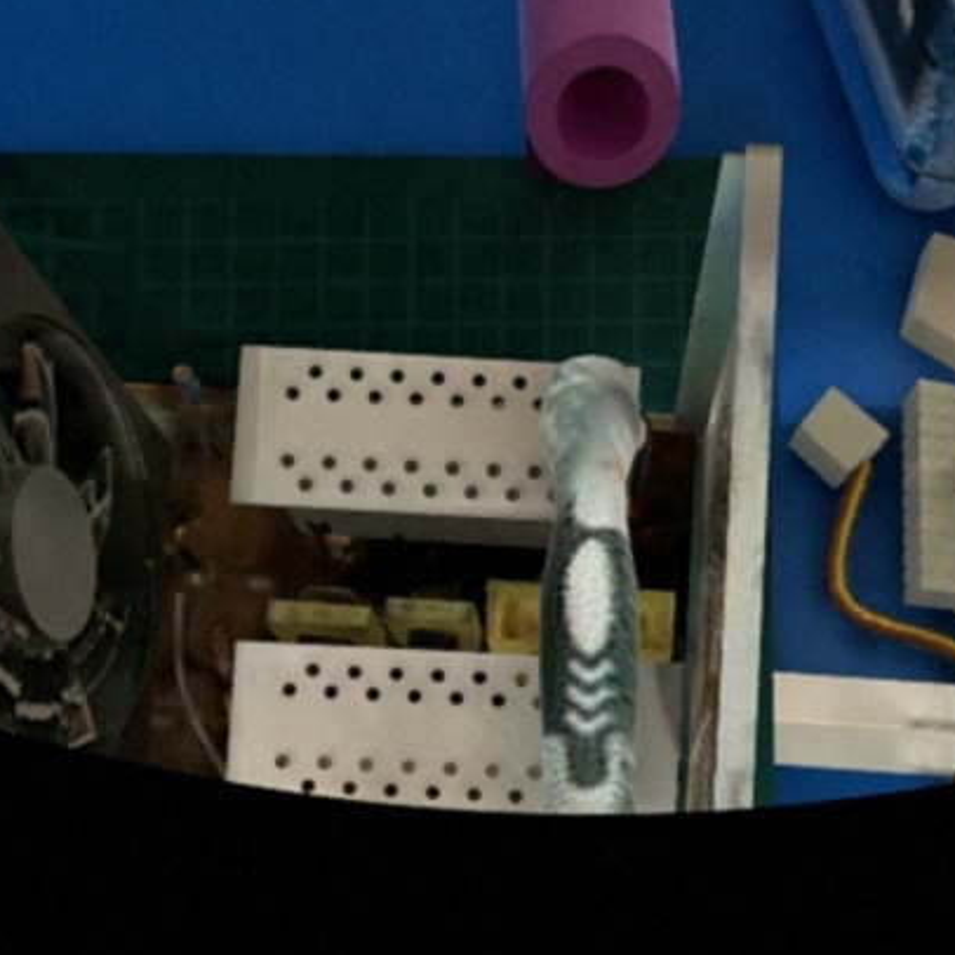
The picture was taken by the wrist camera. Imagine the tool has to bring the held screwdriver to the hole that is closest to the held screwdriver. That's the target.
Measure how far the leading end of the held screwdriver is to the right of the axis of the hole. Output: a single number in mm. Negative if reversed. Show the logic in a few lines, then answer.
Leading end at [590, 386], hole at [602, 116]
Gap along the axis ≈ 57.3 mm
Pushed straight in, it lands at [572, 116]
Its miss has a component of 30.4 px left
Scale that way ≈ 5.75 px/mm
Offset = 30.4 / 5.75 = 5.3 mm
Answer: -5.3

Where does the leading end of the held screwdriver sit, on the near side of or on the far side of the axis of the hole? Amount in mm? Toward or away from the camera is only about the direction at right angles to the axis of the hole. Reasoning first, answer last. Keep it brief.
Leading end at [590, 386], hole at [602, 116]
Gap along the axis ≈ 57.3 mm
Pushed straight in, it lands at [572, 116]
Its miss has a component of 3.7 px to the near side
Scale that way ≈ 5.67 px/mm
Offset = 3.7 / 5.67 = 0.7 mm
Answer: near side, 0.7 mm

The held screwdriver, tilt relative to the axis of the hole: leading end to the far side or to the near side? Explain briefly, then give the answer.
If it were straight, the held screwdriver would be seen about 48° from end-on
It's seen about 52° from end-on
Its rear end leans 52 - 48 = 4° to the far side, so its leading end points to the near side
Answer: near side

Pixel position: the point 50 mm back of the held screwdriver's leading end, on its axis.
[588, 679]

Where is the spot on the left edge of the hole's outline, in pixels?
[554, 121]

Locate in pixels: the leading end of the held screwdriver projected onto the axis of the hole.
[624, 385]

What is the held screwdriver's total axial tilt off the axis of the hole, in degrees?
5°
